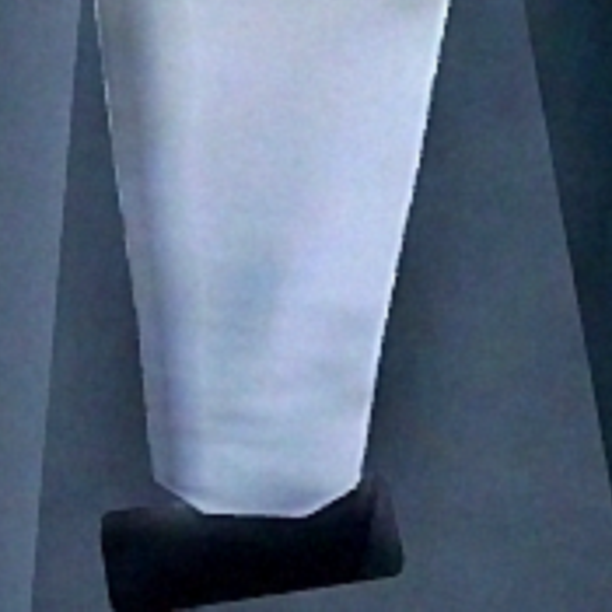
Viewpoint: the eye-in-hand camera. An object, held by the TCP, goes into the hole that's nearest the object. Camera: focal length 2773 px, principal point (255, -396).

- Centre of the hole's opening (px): (251, 544)
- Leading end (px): (255, 490)
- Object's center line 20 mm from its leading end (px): (261, 284)
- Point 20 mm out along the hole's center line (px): (283, 354)
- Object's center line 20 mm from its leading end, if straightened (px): (288, 292)
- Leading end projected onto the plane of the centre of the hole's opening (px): (252, 510)

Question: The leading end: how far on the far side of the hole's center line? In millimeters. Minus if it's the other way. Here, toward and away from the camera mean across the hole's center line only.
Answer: 1.6

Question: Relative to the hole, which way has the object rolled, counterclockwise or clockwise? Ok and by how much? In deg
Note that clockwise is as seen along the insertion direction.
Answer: 12 deg clockwise

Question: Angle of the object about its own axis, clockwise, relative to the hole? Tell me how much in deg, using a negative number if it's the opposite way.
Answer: 12

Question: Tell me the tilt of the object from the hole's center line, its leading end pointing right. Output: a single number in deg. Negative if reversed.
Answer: 3

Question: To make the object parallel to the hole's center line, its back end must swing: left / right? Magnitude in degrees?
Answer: 3 deg right
